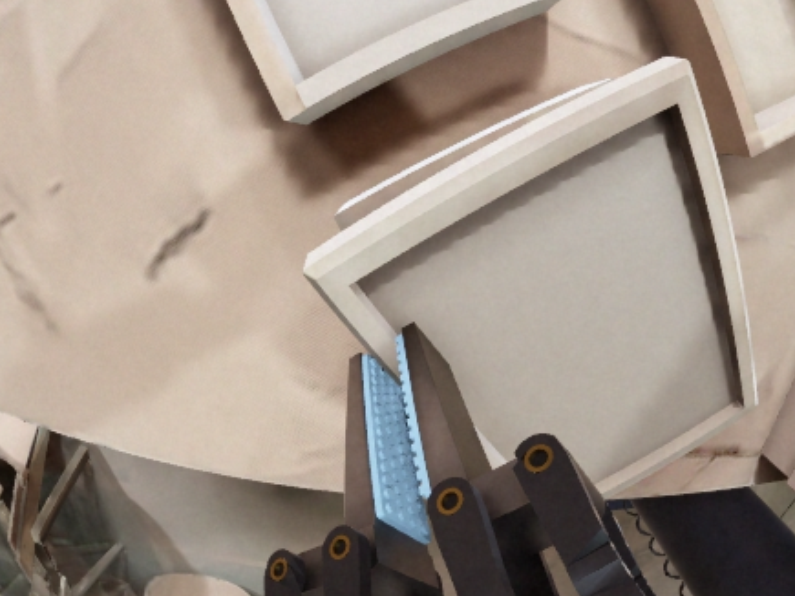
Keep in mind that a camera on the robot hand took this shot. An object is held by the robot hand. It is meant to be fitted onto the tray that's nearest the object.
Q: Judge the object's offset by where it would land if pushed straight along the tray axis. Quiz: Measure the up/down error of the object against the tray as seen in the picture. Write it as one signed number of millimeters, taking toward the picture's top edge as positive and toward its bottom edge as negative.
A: +2 mm
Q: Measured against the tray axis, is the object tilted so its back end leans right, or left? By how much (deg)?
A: 1 degree right
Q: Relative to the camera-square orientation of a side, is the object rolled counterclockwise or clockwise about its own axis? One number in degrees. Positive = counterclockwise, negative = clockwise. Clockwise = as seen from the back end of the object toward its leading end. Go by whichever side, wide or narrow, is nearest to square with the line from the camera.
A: -5
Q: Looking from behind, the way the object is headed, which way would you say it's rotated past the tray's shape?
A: Counterclockwise.
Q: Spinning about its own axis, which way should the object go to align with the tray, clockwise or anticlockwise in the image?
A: It should go clockwise.
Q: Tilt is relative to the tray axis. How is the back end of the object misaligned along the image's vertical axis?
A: Tilted down
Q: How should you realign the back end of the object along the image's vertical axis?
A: Tilt it up
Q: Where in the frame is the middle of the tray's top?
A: (565,321)
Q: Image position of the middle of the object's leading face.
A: (591,345)
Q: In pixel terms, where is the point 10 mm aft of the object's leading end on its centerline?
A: (601,361)
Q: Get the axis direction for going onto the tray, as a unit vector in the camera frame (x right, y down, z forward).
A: [-0.23, -0.29, 0.93]
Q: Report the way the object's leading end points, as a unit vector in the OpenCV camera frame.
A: [-0.24, -0.49, 0.84]
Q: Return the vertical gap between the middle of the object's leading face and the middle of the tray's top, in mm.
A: 31
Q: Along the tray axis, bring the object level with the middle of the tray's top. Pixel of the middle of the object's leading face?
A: (565,317)
